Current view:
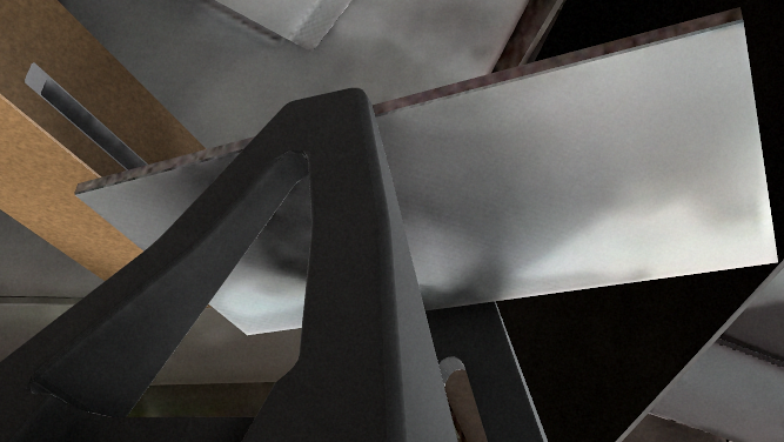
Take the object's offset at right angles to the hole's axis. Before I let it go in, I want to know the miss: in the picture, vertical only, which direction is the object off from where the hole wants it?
Down
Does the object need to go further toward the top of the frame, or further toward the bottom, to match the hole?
Further toward the top
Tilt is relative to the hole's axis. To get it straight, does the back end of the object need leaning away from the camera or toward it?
Toward the camera
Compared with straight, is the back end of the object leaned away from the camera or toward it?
Away from the camera
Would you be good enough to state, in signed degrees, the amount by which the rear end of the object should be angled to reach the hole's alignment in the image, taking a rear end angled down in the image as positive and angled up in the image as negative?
+2°
